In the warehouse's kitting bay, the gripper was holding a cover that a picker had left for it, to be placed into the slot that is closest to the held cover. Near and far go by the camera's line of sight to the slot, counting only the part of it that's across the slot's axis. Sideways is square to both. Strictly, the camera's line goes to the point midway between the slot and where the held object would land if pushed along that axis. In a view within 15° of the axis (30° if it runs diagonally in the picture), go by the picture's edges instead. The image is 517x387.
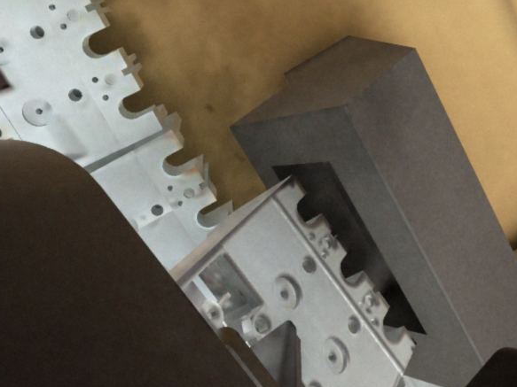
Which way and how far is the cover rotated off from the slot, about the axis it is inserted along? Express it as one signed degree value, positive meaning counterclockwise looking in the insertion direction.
+13°
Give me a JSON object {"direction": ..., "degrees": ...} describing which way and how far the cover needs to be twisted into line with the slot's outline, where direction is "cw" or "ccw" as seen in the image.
{"direction": "cw", "degrees": 13}
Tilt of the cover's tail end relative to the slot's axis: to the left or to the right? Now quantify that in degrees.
Right, 5°
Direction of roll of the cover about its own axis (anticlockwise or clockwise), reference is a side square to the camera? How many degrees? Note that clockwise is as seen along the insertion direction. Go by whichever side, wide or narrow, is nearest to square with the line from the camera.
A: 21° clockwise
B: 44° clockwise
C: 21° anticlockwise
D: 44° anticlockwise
A
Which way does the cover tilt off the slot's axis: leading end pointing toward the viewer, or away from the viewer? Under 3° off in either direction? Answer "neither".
Away
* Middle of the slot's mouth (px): [348, 250]
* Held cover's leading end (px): [323, 276]
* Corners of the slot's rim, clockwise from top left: [270, 166], [329, 161], [427, 335], [364, 320]
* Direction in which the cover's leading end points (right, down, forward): [0.37, -0.39, 0.84]
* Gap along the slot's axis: 15 mm
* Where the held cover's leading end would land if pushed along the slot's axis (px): [349, 249]
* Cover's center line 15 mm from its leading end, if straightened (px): [295, 304]
